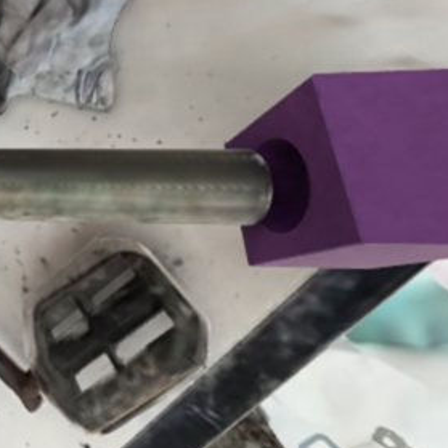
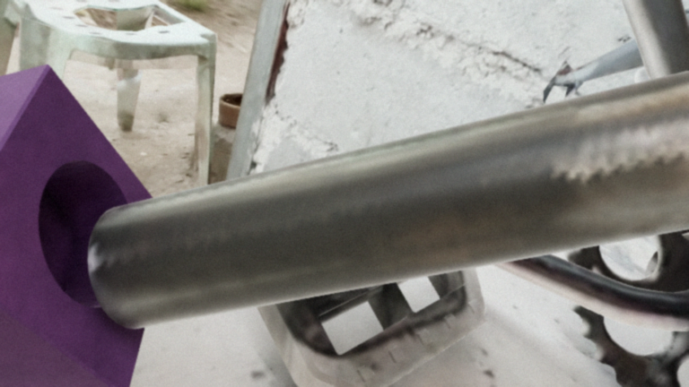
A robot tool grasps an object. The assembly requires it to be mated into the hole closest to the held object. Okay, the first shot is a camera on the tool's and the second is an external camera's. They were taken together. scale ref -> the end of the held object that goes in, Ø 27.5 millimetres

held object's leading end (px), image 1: (246, 187)
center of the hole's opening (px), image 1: (275, 185)
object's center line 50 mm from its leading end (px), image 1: (104, 185)
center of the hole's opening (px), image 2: (93, 232)
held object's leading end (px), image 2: (129, 266)
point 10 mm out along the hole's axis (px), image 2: (135, 225)
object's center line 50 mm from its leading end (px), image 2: (341, 222)
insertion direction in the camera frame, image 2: [-0.97, 0.18, 0.18]
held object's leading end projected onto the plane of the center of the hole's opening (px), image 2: (116, 269)
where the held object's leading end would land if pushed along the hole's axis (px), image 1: (256, 187)

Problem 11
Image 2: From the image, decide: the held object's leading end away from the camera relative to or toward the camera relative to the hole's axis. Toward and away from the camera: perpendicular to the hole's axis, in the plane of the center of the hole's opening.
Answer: away

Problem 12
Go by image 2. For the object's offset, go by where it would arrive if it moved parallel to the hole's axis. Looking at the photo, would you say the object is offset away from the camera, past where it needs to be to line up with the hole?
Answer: Yes

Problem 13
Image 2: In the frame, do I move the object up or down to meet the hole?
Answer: up

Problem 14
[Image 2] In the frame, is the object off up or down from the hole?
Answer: down

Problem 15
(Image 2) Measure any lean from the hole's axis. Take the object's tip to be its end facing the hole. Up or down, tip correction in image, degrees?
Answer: Up 1.9°

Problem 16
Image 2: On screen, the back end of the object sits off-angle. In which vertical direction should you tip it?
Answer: Down

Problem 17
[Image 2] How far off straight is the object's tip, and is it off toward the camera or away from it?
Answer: 2.0°, away from the camera

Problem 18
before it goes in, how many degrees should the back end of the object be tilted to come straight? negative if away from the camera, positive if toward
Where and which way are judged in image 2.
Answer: -2.0°

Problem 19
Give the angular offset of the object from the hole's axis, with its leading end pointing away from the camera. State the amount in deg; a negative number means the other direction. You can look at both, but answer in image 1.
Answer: +2.7
